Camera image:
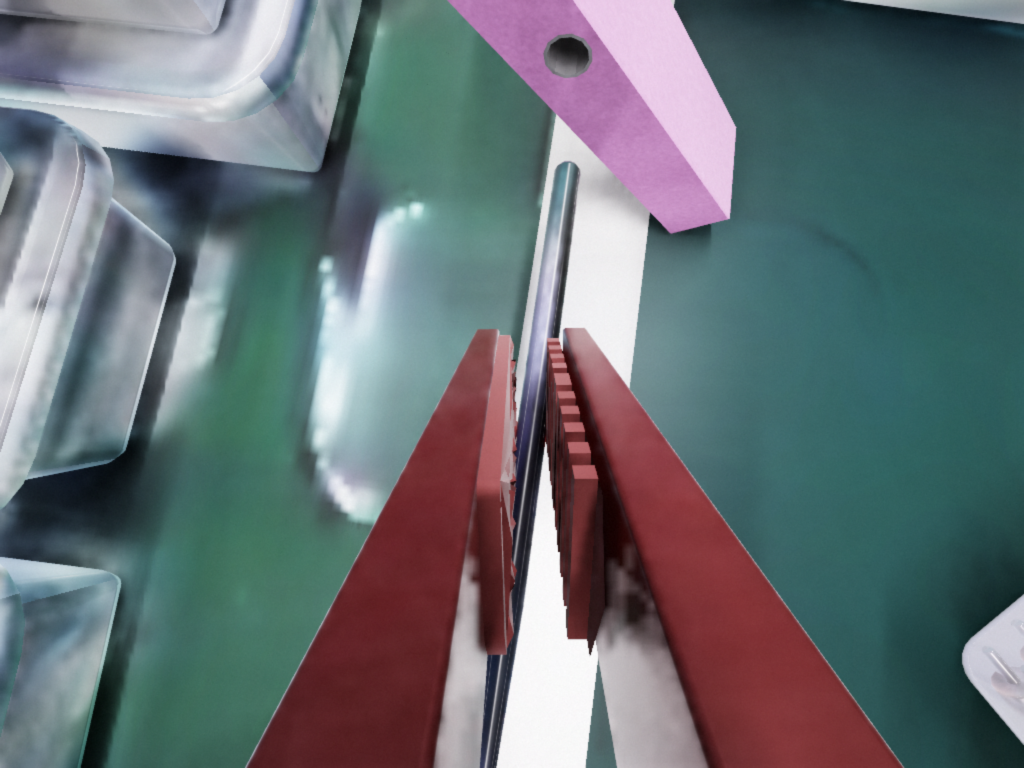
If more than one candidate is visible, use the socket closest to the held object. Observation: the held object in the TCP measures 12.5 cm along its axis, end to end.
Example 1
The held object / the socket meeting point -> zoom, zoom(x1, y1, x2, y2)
zoom(370, 0, 700, 330)
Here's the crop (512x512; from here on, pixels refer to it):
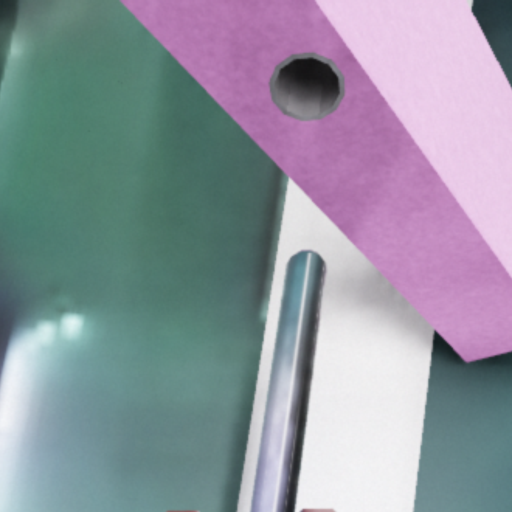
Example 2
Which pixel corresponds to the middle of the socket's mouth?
(306, 88)
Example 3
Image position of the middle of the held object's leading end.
(307, 259)
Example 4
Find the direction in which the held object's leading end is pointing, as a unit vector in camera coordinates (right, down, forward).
[0.15, -0.96, 0.22]
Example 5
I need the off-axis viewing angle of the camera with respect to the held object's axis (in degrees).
50
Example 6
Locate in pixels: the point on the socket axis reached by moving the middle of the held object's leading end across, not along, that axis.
(286, 239)
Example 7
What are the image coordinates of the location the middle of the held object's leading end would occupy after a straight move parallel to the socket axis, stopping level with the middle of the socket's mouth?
(327, 112)
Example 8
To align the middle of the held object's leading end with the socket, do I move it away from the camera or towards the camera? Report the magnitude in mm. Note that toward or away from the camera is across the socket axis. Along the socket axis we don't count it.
3.6 mm towards
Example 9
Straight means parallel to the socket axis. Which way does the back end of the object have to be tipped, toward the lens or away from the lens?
Away from the lens
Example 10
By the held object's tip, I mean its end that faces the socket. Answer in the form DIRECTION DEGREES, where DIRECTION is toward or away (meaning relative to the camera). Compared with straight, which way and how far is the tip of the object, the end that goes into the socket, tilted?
away 4
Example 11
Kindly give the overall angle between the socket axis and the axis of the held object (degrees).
4
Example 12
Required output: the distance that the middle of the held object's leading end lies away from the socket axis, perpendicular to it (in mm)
4.8
